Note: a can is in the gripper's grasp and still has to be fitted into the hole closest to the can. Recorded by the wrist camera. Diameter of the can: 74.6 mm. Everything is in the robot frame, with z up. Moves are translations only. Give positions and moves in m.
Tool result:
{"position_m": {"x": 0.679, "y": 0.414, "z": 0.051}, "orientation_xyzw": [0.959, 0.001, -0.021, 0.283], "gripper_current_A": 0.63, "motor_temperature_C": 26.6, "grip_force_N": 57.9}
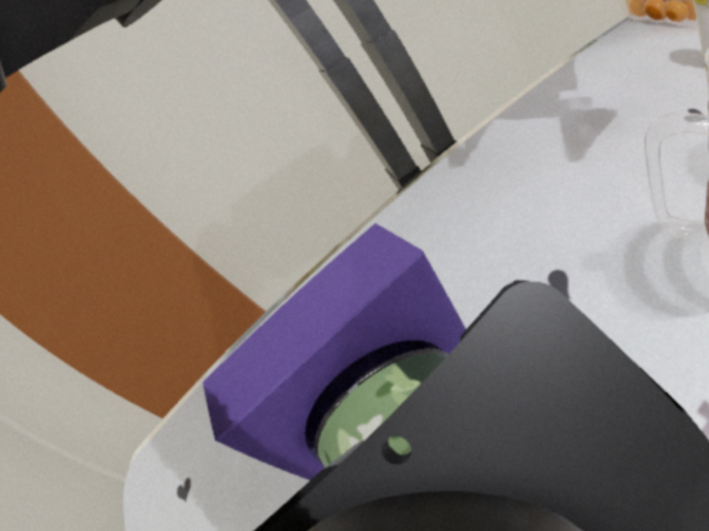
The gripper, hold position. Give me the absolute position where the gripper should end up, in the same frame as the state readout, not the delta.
{"x": 0.679, "y": 0.414, "z": 0.051}
